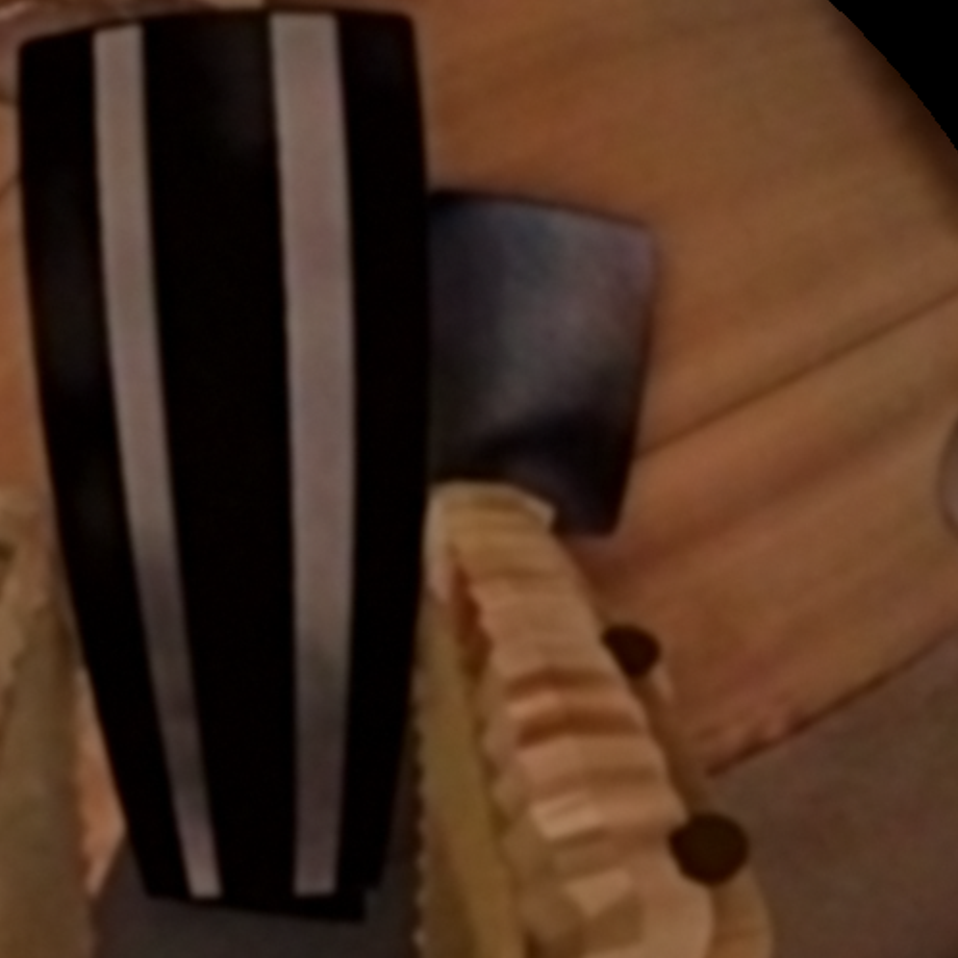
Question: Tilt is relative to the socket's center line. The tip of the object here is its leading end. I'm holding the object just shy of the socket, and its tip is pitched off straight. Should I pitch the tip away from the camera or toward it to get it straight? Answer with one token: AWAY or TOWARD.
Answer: AWAY
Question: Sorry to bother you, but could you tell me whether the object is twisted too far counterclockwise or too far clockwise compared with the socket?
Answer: Counterclockwise
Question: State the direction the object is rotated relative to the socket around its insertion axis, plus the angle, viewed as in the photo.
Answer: counterclockwise, 11°
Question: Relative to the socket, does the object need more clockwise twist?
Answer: Yes.
